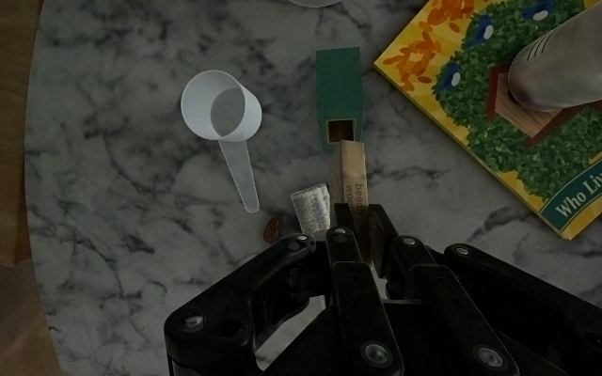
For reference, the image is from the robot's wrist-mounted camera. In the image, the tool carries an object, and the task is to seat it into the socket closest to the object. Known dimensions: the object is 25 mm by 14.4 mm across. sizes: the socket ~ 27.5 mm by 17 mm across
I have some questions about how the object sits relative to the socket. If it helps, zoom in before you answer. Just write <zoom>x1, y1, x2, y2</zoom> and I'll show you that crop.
<zoom>240, 60, 410, 230</zoom>
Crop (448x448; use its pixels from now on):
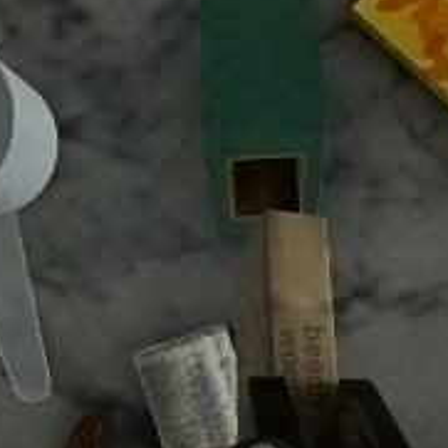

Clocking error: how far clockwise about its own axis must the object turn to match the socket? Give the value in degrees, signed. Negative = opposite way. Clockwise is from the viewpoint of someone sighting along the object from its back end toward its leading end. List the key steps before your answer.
Across its leading end, its midline runs from [248, 236] to [306, 243]
Matched to the socket, that would run from [246, 241] to [308, 238]
So it's rolled about 19° clockwise
=> -19

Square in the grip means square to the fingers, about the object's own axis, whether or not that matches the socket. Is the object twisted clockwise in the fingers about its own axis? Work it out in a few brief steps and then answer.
Across its leading end, its midline runs from [248, 236] to [306, 243]
Square in the fingers, that would run from [247, 239] to [307, 241]
So it's rolled about 10° clockwise
=> yes

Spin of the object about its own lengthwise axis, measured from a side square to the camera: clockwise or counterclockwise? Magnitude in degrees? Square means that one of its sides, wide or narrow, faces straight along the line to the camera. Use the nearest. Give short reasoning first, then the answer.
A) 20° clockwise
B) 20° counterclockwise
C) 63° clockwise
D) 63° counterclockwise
Across its leading end, its midline runs from [248, 236] to [306, 243]
Square to the camera, that would run from [246, 242] to [308, 238]
So it's rolled about 20° clockwise
=> A

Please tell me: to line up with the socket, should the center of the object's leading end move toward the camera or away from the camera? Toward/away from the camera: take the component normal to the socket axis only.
away

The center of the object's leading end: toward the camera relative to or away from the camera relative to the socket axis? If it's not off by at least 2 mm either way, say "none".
toward

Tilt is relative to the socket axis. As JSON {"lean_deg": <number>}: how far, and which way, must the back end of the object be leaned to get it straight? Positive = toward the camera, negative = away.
{"lean_deg": -5}

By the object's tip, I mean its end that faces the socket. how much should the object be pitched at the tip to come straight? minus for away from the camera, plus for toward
+5°

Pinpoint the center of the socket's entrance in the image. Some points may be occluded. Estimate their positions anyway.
[265, 188]

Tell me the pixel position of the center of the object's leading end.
[277, 240]

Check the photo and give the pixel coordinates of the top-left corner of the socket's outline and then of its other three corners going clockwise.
[228, 160], [302, 156], [299, 213], [234, 217]

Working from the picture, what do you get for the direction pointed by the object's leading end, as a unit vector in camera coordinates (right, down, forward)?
[0.02, -0.91, 0.42]

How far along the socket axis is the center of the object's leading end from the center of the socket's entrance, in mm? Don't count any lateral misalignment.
16.3 mm

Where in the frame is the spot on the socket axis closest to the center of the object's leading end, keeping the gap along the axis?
[268, 248]
